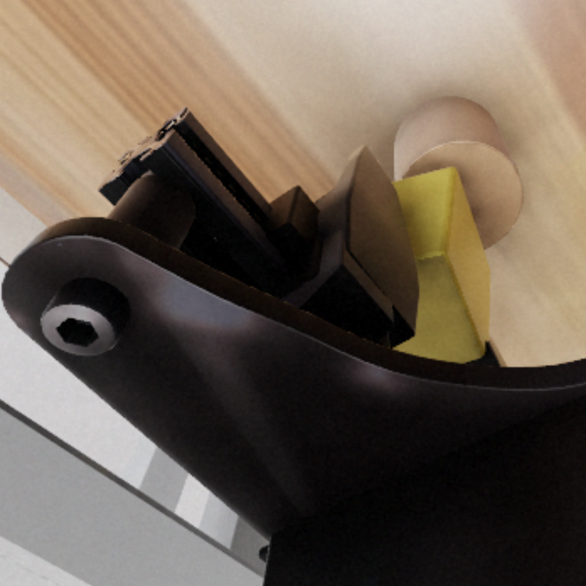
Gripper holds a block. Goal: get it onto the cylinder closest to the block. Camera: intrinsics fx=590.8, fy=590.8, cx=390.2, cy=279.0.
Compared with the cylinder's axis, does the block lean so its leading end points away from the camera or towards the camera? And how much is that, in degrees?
Towards, 4.3°

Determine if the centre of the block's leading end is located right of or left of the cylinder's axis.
Left

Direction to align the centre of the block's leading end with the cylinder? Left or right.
Right

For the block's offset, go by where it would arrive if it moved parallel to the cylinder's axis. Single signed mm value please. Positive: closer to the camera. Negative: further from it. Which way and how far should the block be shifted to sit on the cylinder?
3

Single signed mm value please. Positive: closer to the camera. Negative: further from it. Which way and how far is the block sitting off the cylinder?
-3
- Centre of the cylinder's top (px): [459, 202]
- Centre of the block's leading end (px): [408, 235]
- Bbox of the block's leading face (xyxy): [321, 163, 492, 294]
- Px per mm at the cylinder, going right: 4.6
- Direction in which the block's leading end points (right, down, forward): [0.14, -0.64, 0.75]
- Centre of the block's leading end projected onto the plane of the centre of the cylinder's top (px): [407, 222]
